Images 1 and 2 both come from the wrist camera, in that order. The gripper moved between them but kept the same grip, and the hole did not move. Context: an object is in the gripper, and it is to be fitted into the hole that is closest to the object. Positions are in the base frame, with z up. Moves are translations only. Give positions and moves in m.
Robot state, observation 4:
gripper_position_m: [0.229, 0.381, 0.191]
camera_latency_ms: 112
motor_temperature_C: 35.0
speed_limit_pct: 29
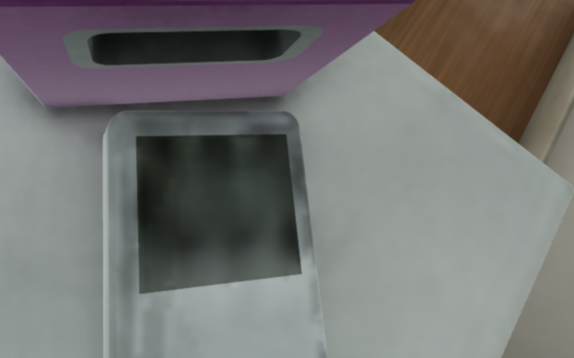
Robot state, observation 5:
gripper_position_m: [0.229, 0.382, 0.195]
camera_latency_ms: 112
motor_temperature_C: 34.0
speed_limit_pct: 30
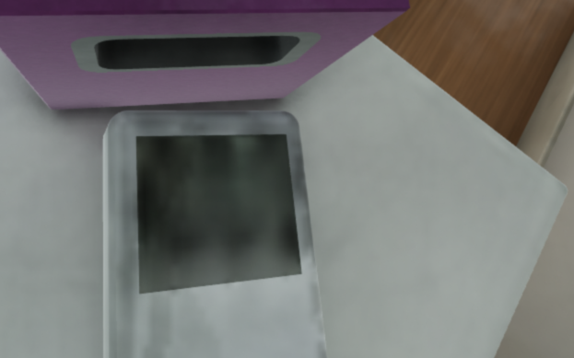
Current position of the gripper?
[0.229, 0.382, 0.195]
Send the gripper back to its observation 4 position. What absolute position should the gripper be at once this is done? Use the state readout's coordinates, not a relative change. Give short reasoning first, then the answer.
Now at [0.229, 0.382, 0.195]
Move by [0.000, -0.001, -0.004]
x: 0.229 + 0.000 = 0.229
y: 0.382 - 0.001 = 0.381
z: 0.195 - 0.004 = 0.191
Answer: [0.229, 0.381, 0.191]
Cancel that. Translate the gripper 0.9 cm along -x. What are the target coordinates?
[0.220, 0.382, 0.195]
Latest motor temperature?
34.0 C
